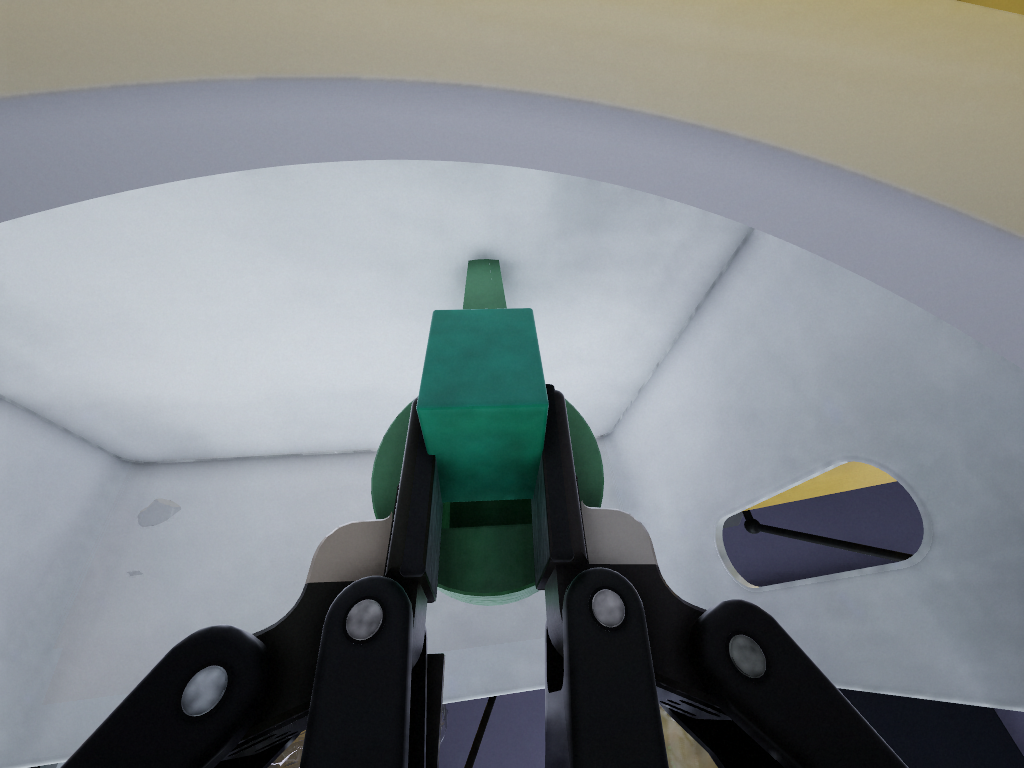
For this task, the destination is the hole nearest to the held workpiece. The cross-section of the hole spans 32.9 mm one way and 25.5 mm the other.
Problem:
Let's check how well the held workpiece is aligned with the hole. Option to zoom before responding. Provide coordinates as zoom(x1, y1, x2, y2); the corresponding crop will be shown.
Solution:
zoom(320, 380, 630, 690)
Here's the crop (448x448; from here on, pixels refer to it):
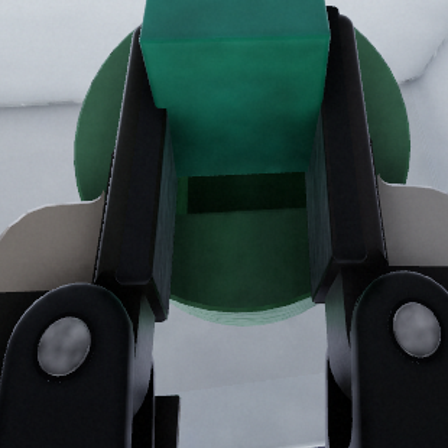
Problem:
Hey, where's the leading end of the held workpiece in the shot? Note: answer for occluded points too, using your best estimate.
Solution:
(243, 98)
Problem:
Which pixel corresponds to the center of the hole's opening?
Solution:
(243, 121)
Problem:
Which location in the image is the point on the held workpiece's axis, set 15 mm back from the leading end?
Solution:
(240, 42)
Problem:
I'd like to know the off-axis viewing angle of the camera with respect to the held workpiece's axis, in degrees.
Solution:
36
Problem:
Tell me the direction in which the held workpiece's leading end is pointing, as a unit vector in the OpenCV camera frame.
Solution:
[-0.01, 0.72, 0.70]
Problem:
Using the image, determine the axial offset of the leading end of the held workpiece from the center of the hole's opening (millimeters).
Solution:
9.1
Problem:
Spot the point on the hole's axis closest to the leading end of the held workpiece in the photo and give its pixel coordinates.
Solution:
(242, 102)
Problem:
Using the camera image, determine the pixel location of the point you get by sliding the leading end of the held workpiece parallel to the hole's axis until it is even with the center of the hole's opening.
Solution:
(244, 117)
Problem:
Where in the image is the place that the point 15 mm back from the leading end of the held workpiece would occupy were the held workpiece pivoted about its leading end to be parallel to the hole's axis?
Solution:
(239, 58)
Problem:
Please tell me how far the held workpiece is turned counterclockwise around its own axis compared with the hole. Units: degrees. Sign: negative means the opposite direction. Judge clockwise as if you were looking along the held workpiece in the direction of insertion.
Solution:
0
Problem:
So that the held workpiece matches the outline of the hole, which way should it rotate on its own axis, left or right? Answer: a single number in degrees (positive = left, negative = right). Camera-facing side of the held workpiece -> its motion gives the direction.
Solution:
0
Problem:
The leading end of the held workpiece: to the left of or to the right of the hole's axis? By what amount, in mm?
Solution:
0.3 mm right
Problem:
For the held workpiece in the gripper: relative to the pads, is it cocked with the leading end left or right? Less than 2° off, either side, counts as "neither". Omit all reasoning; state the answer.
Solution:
right
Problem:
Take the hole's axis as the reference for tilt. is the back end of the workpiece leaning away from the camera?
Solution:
yes
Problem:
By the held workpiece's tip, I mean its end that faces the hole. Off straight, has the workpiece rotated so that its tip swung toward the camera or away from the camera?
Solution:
Toward the camera
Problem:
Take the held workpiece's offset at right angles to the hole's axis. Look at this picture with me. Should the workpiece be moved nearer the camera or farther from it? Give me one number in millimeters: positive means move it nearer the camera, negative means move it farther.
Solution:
+0.8 mm
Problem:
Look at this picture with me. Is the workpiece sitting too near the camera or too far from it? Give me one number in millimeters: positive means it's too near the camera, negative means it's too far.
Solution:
-0.8 mm
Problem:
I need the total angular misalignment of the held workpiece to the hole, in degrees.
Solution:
12
